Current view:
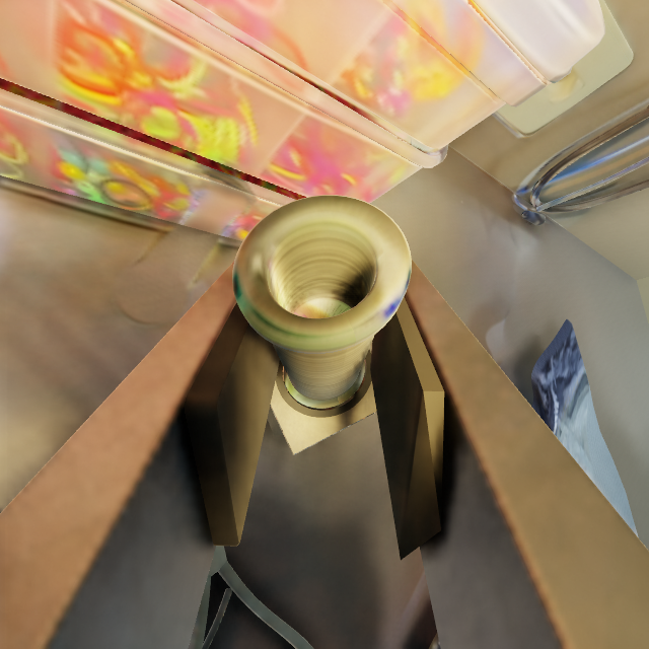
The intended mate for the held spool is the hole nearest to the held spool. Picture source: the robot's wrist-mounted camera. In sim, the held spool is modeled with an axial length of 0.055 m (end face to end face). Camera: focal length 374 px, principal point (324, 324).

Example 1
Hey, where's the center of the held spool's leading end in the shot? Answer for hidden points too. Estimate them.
(324, 369)
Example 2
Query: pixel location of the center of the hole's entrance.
(324, 369)
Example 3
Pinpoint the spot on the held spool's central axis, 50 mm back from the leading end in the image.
(312, 297)
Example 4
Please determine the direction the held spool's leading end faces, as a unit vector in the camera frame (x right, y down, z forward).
[0.03, 0.29, 0.96]
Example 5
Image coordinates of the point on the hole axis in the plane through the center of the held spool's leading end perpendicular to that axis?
(326, 369)
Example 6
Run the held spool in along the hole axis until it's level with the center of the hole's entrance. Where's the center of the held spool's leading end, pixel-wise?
(323, 370)
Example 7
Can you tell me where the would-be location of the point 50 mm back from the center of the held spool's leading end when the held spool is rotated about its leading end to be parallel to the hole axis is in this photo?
(349, 350)
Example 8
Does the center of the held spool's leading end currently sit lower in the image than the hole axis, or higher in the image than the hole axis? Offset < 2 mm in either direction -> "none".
none
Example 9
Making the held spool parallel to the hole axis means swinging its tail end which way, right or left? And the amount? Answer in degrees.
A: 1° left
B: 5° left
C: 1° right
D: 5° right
D
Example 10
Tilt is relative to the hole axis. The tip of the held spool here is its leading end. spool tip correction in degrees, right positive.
-5
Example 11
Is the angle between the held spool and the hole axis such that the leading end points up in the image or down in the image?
down
